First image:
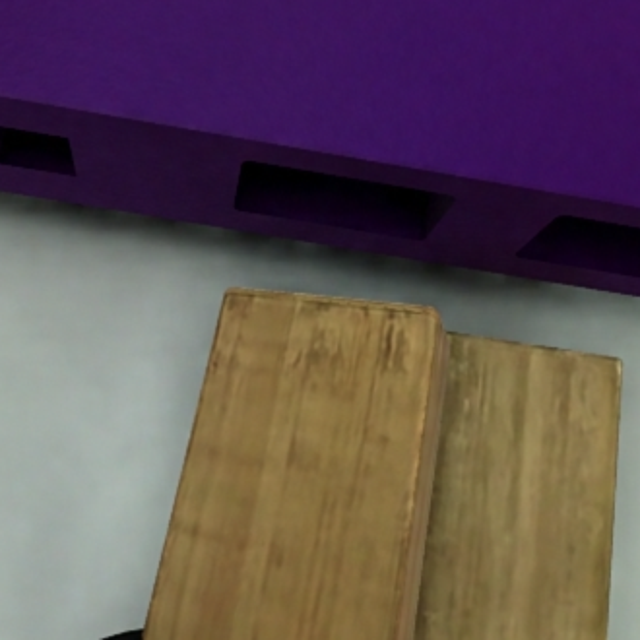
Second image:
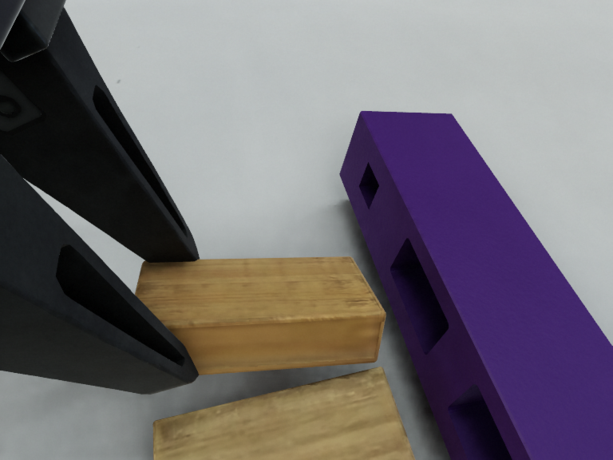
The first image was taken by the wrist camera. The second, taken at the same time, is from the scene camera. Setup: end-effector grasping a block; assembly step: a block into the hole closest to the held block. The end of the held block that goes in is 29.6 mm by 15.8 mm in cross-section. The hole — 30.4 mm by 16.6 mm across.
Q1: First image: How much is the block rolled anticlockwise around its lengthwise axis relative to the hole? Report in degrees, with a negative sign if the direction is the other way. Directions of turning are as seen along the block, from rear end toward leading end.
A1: 24.0

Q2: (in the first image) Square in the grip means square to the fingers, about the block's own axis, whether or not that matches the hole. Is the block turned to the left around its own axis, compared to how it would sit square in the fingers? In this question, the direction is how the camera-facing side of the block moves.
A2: Yes

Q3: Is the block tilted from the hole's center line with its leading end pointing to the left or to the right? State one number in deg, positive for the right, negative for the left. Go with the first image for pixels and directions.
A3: 4.7
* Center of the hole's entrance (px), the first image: (339, 203)
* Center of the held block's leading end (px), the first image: (339, 313)
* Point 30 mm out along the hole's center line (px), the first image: (318, 406)
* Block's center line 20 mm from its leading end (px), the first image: (313, 457)
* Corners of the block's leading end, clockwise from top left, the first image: (223, 283), (441, 304), (452, 343), (257, 320)
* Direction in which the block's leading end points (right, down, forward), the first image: [0.20, -0.91, 0.35]
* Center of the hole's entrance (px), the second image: (416, 294)
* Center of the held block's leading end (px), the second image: (364, 305)
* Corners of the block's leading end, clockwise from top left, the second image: (352, 254), (388, 313), (378, 364), (346, 299)
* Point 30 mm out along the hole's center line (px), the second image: (317, 304)
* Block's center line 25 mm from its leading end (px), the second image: (275, 309)
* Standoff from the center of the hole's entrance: 16.7 mm
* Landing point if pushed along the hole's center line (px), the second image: (418, 300)
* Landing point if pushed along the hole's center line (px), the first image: (350, 205)

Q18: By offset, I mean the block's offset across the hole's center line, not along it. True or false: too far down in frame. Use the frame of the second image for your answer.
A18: True

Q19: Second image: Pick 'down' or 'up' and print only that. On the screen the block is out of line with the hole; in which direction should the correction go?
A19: up
